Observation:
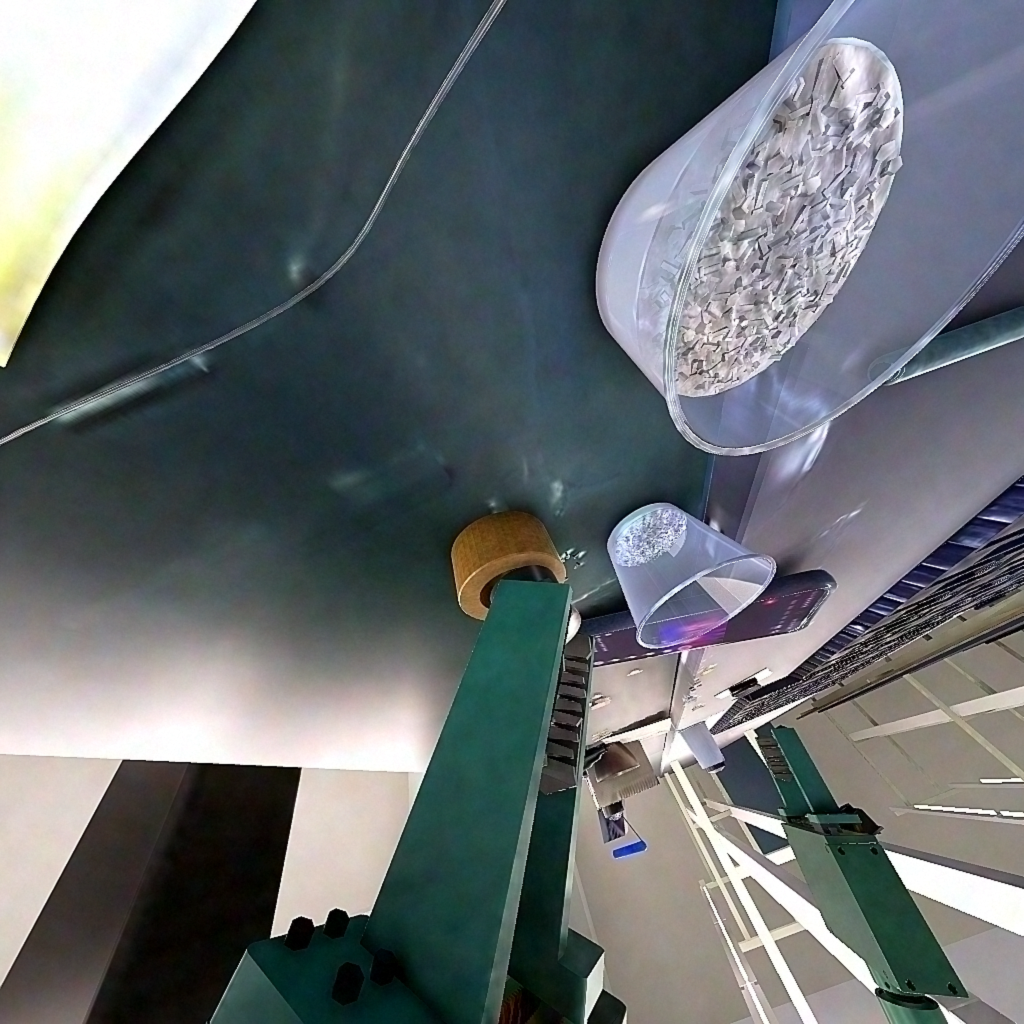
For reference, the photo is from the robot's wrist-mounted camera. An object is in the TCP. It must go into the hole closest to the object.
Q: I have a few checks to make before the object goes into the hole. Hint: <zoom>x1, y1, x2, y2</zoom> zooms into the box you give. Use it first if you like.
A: <zoom>450, 490, 620, 660</zoom>
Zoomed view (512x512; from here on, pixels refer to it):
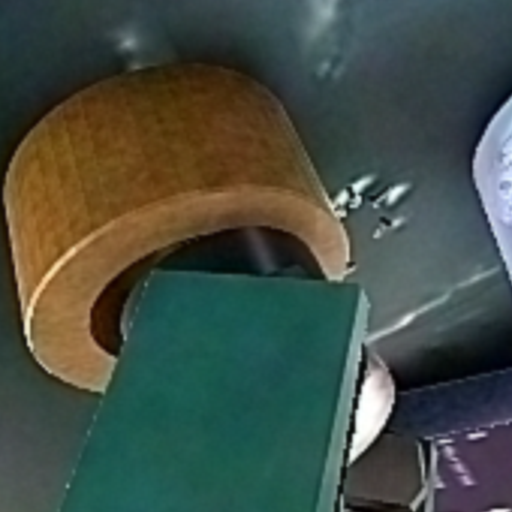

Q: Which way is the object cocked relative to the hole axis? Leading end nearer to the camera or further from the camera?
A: Further

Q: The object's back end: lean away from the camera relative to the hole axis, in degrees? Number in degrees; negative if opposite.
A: -5

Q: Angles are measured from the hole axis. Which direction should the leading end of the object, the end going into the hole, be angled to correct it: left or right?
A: right

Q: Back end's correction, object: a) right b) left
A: b

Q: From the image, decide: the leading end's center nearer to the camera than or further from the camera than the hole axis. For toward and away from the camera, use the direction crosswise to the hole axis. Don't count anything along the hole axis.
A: Nearer

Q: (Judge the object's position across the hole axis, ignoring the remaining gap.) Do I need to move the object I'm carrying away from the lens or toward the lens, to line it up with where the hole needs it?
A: I need to move it away from the lens.

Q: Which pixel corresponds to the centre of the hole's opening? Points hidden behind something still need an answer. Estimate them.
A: (194, 302)

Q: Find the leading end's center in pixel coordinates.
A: (220, 296)

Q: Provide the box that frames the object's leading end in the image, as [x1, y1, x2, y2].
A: [119, 221, 315, 364]

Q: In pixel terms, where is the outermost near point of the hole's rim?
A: (172, 243)

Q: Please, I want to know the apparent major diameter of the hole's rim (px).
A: 213

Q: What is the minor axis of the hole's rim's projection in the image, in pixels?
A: 116

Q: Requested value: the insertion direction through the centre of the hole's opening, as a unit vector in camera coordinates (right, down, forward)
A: [-0.26, -0.65, 0.72]

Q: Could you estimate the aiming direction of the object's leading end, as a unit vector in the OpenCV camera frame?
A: [-0.29, -0.57, 0.77]

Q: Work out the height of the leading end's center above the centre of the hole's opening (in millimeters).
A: 2.2

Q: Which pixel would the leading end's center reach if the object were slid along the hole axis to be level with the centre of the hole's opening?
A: (215, 283)
